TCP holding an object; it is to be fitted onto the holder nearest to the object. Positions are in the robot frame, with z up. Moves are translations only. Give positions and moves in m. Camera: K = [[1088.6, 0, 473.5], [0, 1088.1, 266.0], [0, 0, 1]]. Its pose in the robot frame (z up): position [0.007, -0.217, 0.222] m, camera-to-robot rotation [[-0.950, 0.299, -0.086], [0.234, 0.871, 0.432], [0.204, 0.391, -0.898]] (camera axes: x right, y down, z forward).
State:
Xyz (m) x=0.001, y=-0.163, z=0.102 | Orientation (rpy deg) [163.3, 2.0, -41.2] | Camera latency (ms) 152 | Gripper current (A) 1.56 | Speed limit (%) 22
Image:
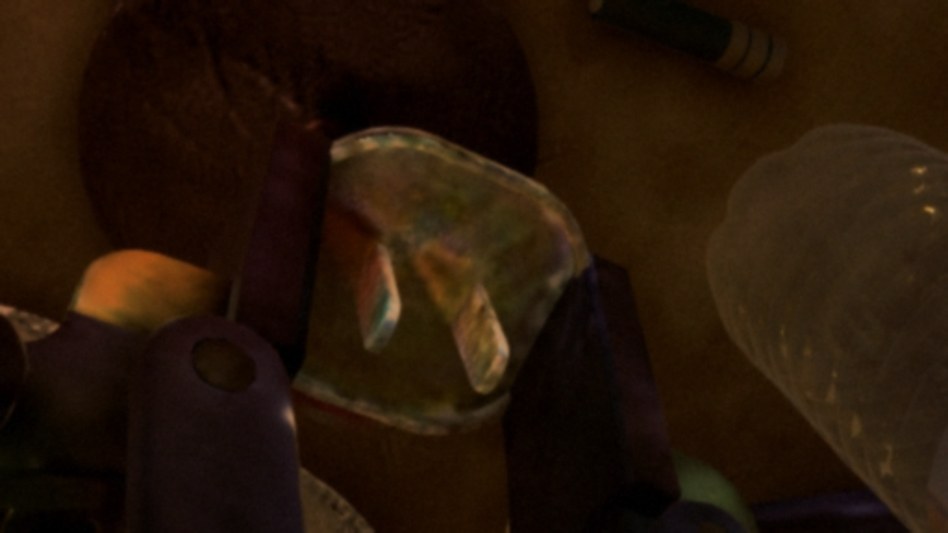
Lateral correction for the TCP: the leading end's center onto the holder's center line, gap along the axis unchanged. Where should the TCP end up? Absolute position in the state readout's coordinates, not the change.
x=0.009, y=-0.150, z=0.102
